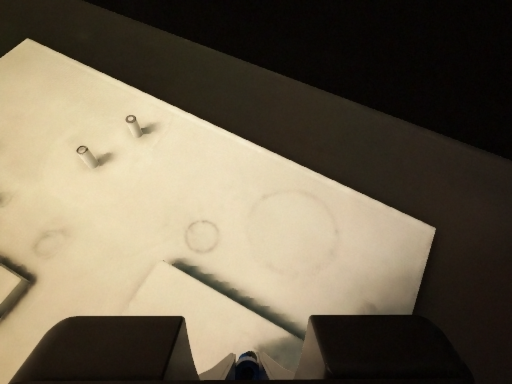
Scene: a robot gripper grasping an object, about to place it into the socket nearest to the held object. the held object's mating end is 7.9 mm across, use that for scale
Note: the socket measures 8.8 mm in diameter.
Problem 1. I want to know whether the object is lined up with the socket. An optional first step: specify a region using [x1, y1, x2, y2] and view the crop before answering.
[180, 284, 280, 384]
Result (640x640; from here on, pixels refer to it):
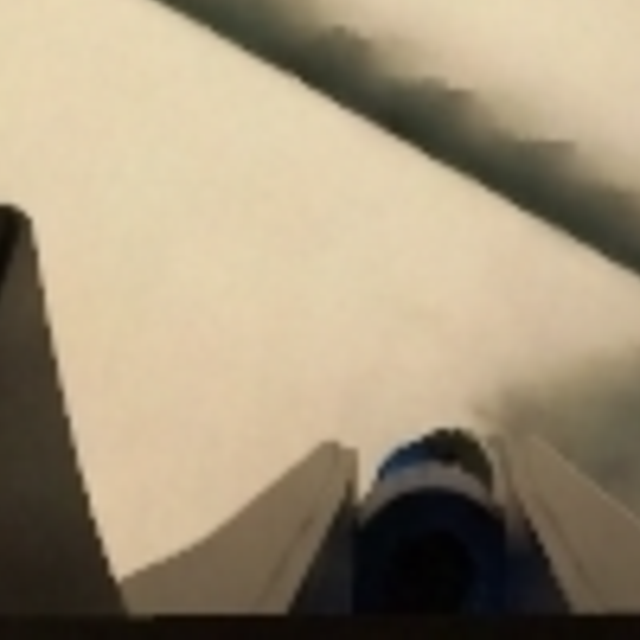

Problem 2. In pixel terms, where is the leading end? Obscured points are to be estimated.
(419, 492)

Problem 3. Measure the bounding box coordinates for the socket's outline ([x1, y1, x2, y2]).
[397, 429, 502, 549]

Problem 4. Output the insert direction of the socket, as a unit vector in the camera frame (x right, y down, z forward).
[-0.04, 0.45, 0.89]

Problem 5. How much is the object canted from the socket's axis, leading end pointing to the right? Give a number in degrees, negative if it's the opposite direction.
-1

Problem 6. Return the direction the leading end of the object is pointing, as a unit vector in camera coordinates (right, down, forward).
[-0.06, 0.28, 0.96]

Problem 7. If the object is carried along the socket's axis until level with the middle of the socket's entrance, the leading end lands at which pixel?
(419, 491)

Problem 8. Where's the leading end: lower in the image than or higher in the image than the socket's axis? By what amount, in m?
0.0002 m lower

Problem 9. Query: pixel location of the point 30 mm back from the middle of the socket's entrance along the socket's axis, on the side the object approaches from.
(462, 498)

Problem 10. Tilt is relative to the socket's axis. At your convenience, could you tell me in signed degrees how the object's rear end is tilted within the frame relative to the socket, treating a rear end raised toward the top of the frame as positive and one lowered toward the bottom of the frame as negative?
-11°

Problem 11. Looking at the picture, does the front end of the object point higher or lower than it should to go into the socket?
higher

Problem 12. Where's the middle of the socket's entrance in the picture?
(450, 488)
